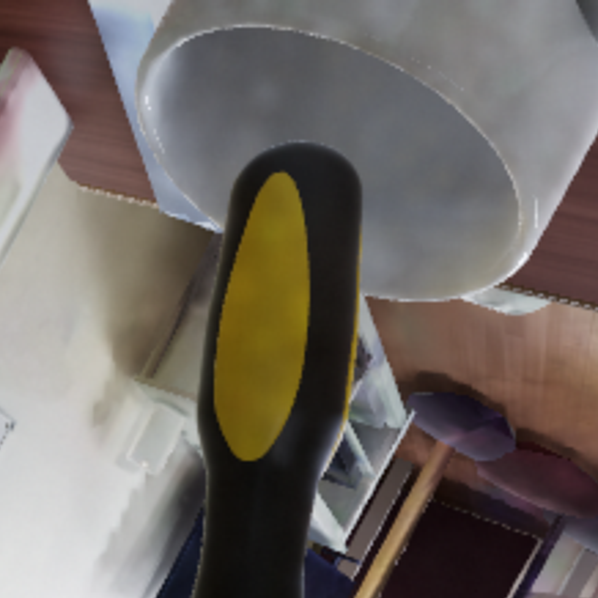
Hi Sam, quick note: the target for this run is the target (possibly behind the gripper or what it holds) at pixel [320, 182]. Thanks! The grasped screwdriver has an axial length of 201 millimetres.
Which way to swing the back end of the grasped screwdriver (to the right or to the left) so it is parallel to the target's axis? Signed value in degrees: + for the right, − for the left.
-21
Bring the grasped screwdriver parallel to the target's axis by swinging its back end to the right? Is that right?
no
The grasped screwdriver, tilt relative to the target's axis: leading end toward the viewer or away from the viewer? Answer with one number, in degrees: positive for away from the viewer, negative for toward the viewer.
5
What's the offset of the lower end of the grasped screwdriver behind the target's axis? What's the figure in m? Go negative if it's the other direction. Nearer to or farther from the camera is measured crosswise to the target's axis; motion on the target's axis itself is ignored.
-0.0073
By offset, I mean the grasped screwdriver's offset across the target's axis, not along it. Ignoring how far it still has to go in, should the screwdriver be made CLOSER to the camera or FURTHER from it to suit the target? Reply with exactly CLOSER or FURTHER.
FURTHER
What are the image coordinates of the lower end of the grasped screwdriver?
(299, 161)
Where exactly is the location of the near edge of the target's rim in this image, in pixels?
(387, 65)
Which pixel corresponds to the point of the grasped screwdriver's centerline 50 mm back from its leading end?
(267, 424)
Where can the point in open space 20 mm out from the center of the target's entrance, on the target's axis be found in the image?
(271, 276)
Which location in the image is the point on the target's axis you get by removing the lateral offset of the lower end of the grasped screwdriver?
(315, 193)
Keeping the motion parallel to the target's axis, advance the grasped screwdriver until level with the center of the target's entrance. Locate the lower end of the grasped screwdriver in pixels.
(305, 150)
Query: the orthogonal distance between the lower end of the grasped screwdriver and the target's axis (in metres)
0.0092 m
